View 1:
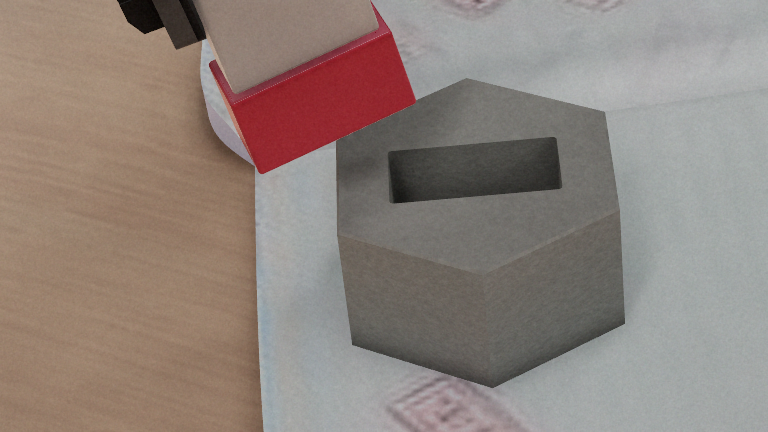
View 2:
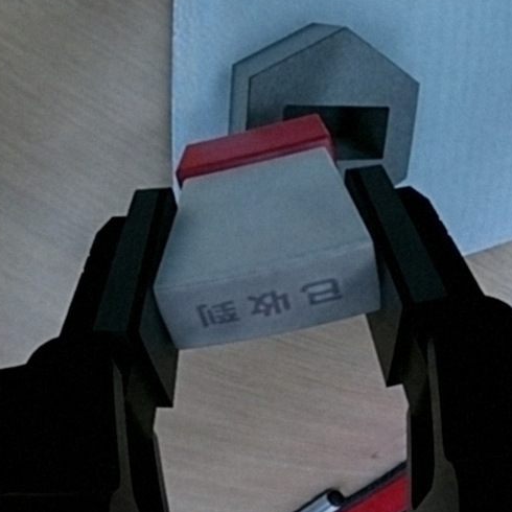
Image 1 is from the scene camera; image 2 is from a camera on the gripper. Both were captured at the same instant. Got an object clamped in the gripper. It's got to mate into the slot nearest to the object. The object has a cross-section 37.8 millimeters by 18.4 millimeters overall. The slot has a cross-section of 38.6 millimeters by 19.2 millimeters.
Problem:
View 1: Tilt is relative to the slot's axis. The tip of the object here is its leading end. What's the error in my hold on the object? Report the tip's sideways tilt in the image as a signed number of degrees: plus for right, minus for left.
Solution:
11°
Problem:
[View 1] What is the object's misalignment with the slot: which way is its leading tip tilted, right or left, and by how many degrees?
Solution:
Right, 11 degrees
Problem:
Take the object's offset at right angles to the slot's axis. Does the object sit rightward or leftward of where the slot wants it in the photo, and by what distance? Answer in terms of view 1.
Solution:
Leftward, 31.2 mm
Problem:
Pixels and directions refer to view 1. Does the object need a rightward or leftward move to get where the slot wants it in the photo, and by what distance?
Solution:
Rightward, 31.2 mm
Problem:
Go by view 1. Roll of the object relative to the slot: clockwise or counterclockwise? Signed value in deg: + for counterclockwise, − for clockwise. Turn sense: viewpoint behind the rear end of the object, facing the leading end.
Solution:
18
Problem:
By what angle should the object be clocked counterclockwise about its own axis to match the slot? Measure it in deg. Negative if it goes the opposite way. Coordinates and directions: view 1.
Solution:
-18
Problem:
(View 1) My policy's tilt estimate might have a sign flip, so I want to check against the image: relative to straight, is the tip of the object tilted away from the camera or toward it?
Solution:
The tip is tilted away from the camera.
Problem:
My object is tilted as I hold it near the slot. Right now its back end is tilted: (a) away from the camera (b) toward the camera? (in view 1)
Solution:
b
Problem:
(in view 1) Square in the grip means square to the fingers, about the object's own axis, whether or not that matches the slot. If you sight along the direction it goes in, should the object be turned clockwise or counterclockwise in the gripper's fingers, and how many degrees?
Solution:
Clockwise, 8 degrees
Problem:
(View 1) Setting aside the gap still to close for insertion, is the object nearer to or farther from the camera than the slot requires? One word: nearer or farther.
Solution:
nearer
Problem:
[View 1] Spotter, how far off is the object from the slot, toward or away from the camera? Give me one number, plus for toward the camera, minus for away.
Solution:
+0.9 mm
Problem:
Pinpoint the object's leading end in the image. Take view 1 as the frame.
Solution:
[326, 118]
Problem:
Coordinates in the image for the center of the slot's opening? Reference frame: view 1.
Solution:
[473, 169]
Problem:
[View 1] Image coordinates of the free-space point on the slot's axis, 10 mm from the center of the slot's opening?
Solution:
[470, 134]
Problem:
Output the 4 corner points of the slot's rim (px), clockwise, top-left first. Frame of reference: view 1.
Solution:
[387, 151], [556, 136], [562, 188], [389, 203]
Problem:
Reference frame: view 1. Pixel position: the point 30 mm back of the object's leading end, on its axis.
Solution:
[285, 13]
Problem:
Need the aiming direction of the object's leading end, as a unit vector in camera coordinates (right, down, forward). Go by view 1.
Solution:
[0.28, 0.72, 0.64]
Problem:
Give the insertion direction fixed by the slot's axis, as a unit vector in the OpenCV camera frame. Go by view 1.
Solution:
[0.09, 0.77, 0.63]
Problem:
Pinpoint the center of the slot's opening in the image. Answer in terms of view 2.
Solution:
[336, 133]
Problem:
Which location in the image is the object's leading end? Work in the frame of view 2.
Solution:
[258, 159]
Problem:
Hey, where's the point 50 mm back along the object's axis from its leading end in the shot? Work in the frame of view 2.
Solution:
[265, 254]
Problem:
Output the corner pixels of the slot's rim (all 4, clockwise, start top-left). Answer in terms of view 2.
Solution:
[283, 104], [389, 106], [382, 159], [279, 161]
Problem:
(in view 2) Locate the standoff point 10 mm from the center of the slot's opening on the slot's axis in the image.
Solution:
[348, 141]
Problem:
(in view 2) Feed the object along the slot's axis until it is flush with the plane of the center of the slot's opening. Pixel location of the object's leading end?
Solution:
[245, 139]
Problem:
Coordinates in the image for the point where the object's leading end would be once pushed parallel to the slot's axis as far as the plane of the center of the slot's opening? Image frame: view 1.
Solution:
[336, 188]
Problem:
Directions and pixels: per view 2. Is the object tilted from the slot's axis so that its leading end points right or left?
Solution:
right
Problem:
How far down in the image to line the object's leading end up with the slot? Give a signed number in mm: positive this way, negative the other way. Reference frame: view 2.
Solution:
-0.2
